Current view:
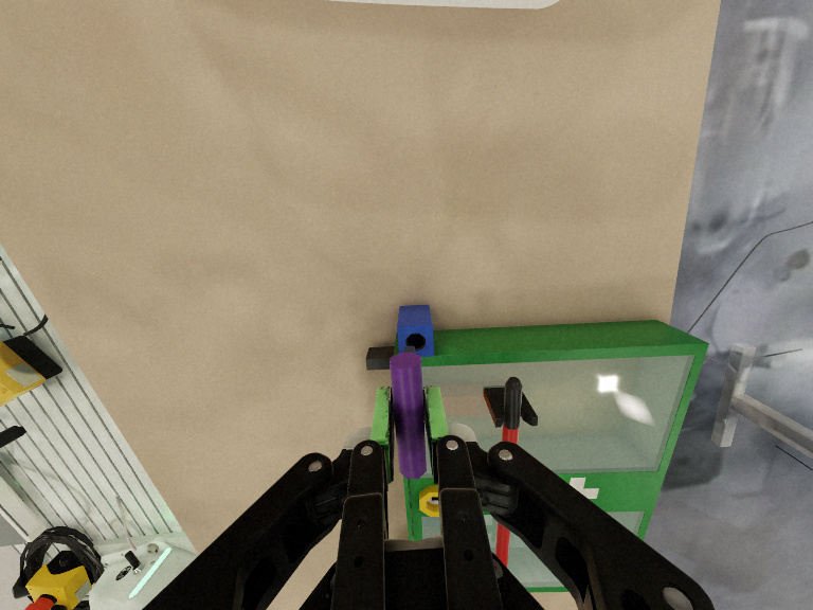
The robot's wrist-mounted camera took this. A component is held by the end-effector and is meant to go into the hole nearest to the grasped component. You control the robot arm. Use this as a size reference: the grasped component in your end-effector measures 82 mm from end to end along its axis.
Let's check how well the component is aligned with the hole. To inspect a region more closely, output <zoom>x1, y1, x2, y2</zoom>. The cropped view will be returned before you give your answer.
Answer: <zoom>370, 290, 480, 400</zoom>
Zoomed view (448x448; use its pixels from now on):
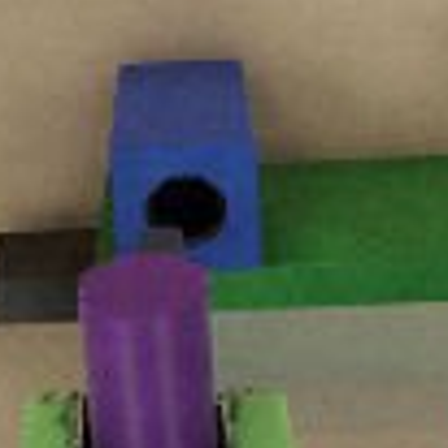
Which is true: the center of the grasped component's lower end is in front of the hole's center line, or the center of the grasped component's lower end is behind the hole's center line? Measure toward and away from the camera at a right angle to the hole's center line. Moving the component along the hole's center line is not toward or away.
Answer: Behind
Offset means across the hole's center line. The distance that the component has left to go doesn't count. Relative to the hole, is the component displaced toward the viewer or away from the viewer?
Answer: Away from the viewer
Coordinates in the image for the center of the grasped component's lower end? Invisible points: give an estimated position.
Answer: [161, 241]
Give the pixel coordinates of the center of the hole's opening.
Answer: [186, 211]
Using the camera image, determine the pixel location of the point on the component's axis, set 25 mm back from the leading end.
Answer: [161, 311]
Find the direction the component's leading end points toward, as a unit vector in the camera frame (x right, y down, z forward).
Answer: [0.01, -0.32, 0.95]
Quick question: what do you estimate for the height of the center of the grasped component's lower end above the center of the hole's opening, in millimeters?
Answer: 7
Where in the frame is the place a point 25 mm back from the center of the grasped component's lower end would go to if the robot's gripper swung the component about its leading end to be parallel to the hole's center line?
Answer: [160, 312]
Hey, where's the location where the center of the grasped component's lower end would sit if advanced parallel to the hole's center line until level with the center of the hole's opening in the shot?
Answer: [161, 223]
